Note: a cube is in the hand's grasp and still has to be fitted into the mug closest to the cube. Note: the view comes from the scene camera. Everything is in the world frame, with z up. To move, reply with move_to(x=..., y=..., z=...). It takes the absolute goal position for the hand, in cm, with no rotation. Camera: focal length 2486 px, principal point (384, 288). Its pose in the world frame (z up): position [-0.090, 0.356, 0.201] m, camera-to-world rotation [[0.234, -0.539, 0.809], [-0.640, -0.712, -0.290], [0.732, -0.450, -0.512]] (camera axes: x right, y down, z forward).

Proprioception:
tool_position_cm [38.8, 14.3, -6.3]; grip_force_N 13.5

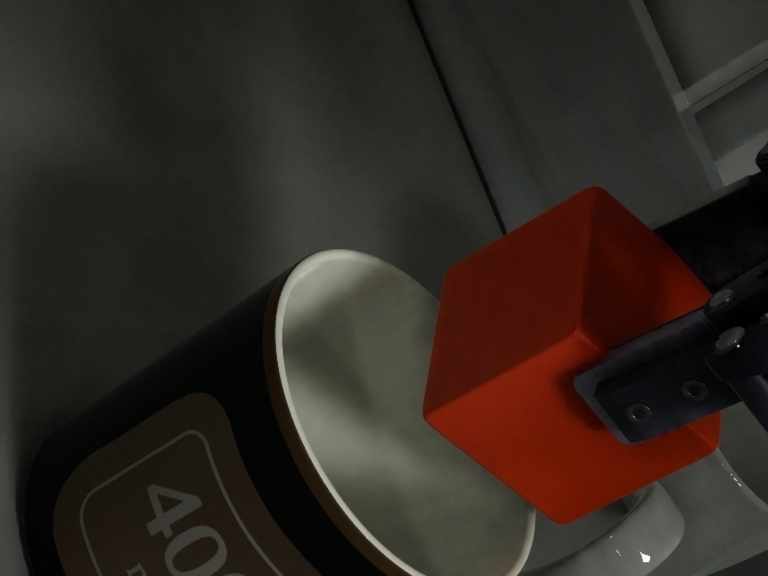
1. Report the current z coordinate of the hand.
-6.3
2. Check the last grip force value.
13.5 N
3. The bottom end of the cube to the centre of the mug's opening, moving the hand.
move_to(x=36.6, y=16.0, z=-7.2)
